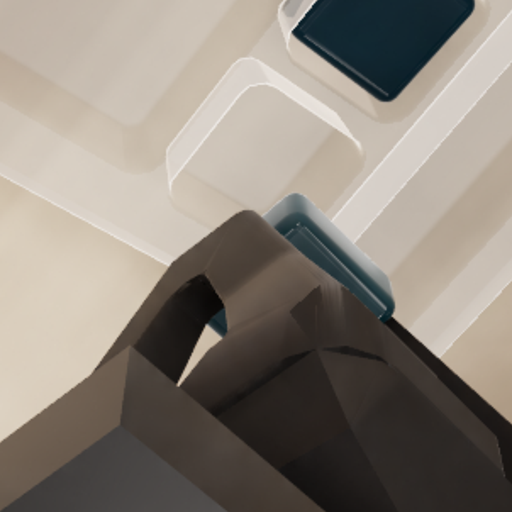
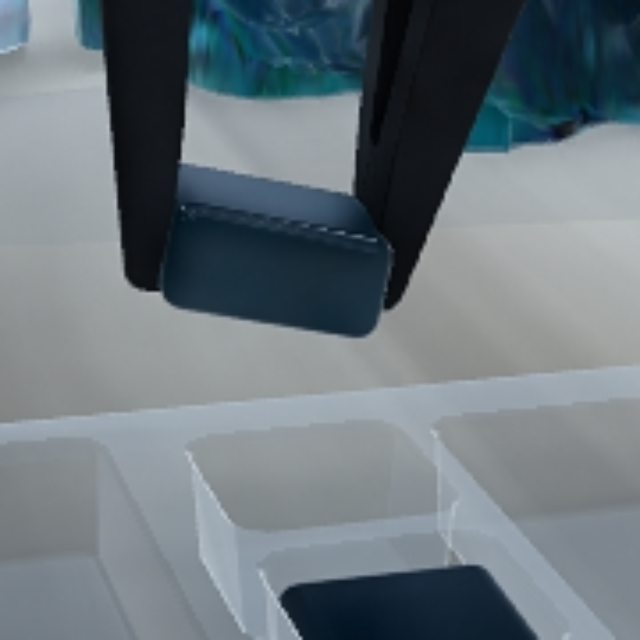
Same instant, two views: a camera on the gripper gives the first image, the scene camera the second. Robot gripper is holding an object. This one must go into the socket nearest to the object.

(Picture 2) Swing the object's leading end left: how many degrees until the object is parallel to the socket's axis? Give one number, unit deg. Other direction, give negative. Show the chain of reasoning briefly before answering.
Leading end at [256, 299]
10 mm back along its center line: [276, 197]
If it were straight, that would be at [256, 197]
The difference has a component of 20.3 px right
At about 10.77 px/mm, that's 20.3 / 10.77 = 1.9 mm
Its tail end leans asin(1.9 / 10) = 11° that way, so its leading end points left
Answer: -11
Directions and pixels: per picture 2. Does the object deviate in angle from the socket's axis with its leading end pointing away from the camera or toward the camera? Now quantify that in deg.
Toward, 5°
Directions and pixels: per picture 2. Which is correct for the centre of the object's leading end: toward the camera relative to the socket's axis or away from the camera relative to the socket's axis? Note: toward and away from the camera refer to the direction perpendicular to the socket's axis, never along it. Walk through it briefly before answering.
Picture 2: leading end at [256, 299], socket at [320, 472]
Picture 1: leading end at [292, 277], socket at [267, 175]
Let g be the gap along the axis, d the offset away from picture 2's camera, and s the offset to the right in picture 2
s ≈ -6.1 mm
In picture 2 it looks 16.4 mm out along the axis: 0.92 g + 0.4 d + 0.01 s = 16.4
In picture 1 it looks -1.9 mm across the axis (right is positive): -0.95 d - 0.3 s = -1.9
Solving: g = 16.2 mm, d = 3.9 mm
Answer: Away
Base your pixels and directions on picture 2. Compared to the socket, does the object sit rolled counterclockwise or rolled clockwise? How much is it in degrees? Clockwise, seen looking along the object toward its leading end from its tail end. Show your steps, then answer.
Across its leading end, its midline runs from [151, 281] to [359, 317]
Matched to the socket, that would run from [153, 286] to [355, 312]
So it's rolled about 9° clockwise
Answer: Clockwise, 9°
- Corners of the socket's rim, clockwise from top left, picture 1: [256, 75], [374, 153], [277, 266], [158, 198]
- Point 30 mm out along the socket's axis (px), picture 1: [311, 289]
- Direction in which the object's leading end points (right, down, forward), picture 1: [-0.07, -0.45, 0.89]
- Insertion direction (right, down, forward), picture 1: [-0.24, -0.54, 0.81]
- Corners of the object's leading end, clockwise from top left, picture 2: [144, 254], [343, 288], [376, 347], [159, 311]
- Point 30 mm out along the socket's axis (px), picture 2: [322, 169]
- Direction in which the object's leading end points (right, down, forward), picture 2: [-0.23, 0.90, 0.36]
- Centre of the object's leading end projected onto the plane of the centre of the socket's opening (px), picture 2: [257, 456]
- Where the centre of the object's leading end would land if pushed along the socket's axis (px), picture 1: [270, 217]
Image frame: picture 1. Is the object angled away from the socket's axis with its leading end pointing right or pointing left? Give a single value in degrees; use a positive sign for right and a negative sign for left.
8
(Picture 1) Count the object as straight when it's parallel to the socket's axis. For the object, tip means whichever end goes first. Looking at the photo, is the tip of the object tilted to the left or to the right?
To the right.
